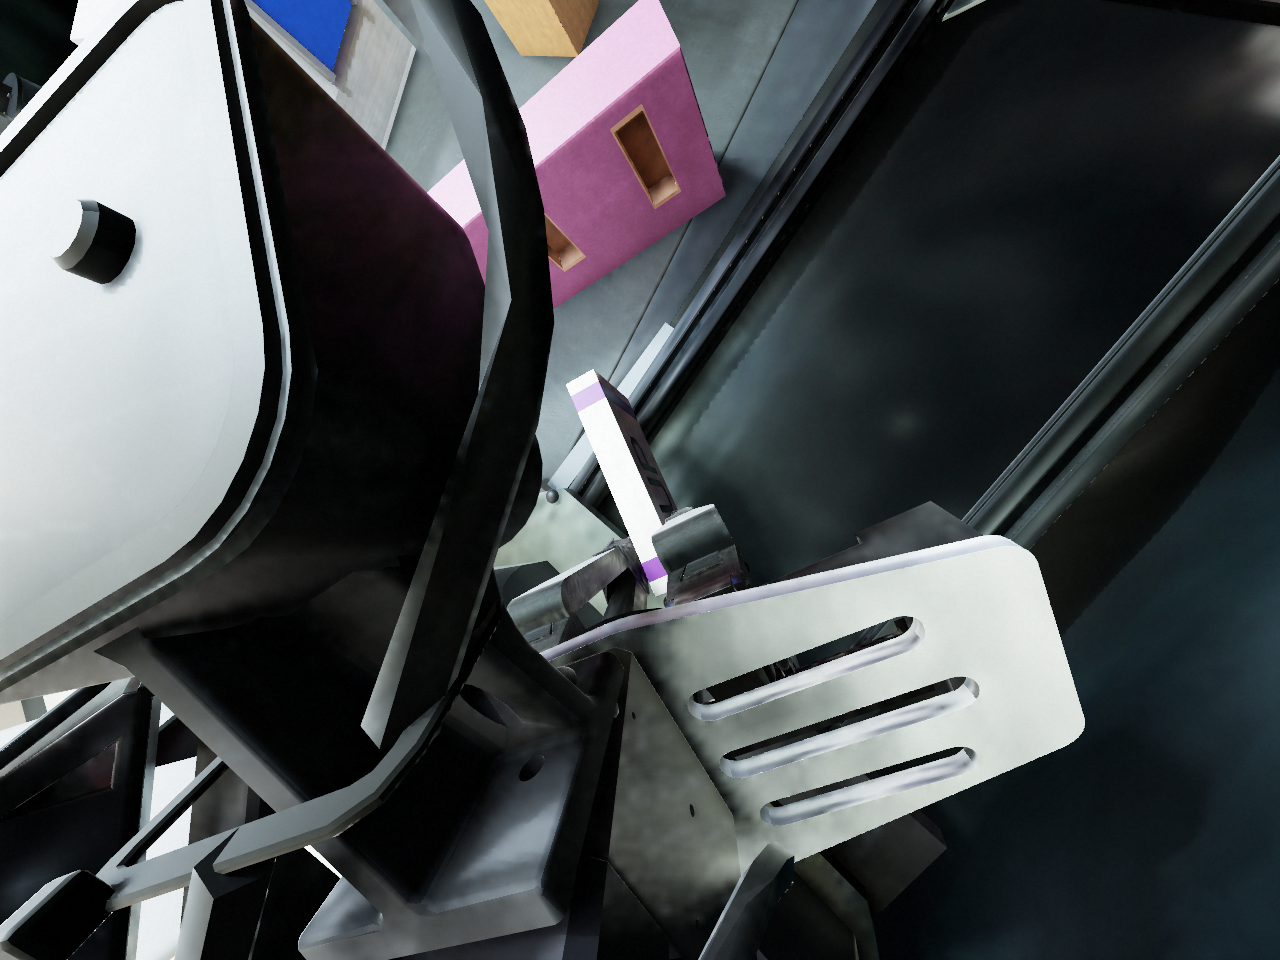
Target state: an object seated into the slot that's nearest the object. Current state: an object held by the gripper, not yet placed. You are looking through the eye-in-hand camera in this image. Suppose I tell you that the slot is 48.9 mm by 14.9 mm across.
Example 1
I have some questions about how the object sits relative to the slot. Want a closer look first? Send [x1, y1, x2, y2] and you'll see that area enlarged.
[310, 80, 810, 580]
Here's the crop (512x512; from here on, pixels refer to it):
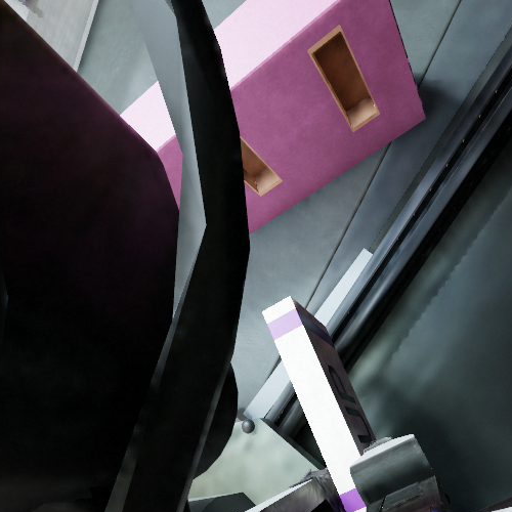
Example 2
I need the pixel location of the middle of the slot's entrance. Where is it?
(244, 161)
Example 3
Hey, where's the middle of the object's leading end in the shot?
(296, 319)
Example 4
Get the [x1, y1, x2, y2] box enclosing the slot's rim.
[201, 122, 279, 193]
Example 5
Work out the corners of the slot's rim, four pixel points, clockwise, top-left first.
(201, 141), (225, 122), (279, 179), (259, 193)
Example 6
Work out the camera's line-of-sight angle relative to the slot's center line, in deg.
47°
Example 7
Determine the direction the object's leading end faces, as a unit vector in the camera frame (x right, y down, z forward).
[-0.39, -0.90, 0.18]
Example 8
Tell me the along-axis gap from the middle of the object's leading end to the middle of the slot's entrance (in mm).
98.2 mm
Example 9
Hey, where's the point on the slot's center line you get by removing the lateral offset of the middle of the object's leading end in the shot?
(299, 325)
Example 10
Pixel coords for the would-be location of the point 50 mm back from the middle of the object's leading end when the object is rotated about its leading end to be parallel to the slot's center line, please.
(330, 418)
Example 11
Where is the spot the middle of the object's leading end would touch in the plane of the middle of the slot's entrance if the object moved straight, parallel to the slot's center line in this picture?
(239, 151)
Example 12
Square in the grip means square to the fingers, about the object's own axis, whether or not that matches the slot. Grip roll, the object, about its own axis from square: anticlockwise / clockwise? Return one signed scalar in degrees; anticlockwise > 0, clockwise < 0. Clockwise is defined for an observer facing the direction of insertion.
0
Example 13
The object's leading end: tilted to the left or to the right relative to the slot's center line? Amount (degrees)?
Left, 5°
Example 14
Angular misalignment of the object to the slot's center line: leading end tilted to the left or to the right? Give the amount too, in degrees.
Left, 5°
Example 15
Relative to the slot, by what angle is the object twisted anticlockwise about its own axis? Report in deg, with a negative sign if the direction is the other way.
-8
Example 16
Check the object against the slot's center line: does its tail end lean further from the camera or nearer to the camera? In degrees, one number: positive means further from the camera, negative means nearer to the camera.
1
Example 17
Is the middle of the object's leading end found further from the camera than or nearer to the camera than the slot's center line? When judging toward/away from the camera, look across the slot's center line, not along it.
Nearer
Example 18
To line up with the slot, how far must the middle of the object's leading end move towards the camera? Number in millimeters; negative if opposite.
-7.5
